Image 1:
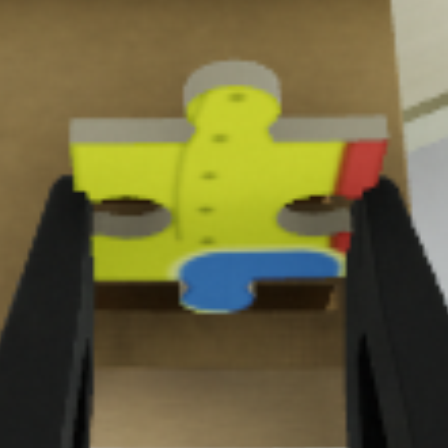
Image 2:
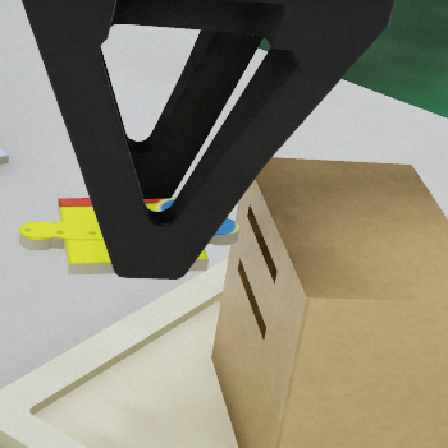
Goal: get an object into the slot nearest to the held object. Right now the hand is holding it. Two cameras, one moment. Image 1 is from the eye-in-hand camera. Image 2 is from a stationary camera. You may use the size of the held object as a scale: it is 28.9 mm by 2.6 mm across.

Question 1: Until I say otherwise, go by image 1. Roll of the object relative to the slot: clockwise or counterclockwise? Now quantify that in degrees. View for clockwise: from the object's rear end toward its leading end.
counterclockwise, 1°

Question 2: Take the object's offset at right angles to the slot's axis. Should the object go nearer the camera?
No

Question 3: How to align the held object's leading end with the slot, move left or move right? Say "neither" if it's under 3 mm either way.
neither

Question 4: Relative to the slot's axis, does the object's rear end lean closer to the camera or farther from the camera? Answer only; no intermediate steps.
farther

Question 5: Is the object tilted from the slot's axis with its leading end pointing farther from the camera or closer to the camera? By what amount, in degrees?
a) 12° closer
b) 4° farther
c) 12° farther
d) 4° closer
d
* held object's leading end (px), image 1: (215, 303)
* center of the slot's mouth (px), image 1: (212, 298)
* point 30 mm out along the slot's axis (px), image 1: (222, 194)
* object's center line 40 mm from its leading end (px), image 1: (230, 119)
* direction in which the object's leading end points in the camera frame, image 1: [-0.01, 0.64, 0.77]
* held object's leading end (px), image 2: (238, 230)
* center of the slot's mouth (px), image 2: (261, 242)
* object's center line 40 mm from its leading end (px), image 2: (54, 235)
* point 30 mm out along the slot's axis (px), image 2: (126, 237)
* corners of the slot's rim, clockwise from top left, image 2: (249, 203), (277, 271), (274, 284), (247, 216)
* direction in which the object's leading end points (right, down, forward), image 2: [0.98, -0.02, 0.21]
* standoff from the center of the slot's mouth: 5.6 mm
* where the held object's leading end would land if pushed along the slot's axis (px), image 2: (263, 231)
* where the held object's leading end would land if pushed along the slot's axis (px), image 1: (213, 319)

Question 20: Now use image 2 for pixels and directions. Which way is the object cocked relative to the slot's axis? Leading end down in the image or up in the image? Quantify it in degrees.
up, 4°

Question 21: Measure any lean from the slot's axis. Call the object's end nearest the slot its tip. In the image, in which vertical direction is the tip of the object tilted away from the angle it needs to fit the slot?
Up
